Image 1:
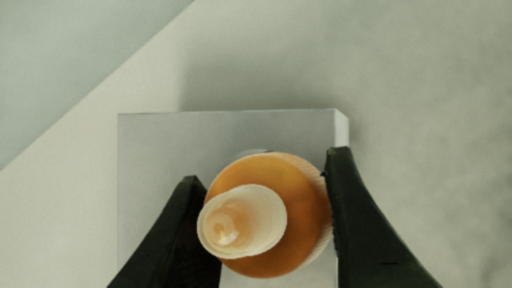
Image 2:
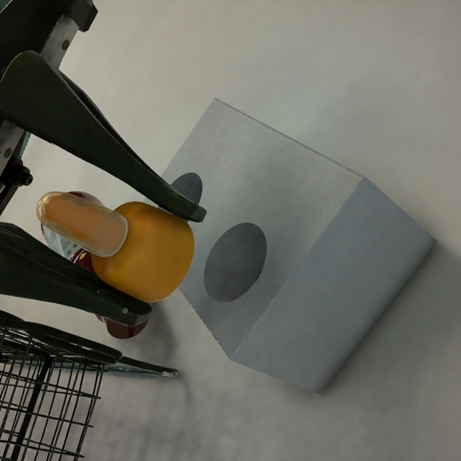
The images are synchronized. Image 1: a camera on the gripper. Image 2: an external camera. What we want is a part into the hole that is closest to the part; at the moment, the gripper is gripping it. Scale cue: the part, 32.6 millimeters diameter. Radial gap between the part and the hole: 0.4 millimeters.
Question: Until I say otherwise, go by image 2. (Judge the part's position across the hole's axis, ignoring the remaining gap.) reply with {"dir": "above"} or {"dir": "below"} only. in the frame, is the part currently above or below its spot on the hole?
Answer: {"dir": "below"}
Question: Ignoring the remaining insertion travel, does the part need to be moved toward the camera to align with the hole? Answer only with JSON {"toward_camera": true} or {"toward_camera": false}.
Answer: {"toward_camera": true}
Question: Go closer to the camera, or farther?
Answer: Closer.
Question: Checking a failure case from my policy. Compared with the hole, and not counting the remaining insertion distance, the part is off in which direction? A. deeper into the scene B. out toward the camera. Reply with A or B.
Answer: A
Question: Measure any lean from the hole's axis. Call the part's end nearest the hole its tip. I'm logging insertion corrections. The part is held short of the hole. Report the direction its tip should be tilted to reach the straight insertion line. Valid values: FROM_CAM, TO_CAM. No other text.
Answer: TO_CAM
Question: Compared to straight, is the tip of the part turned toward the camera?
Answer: No
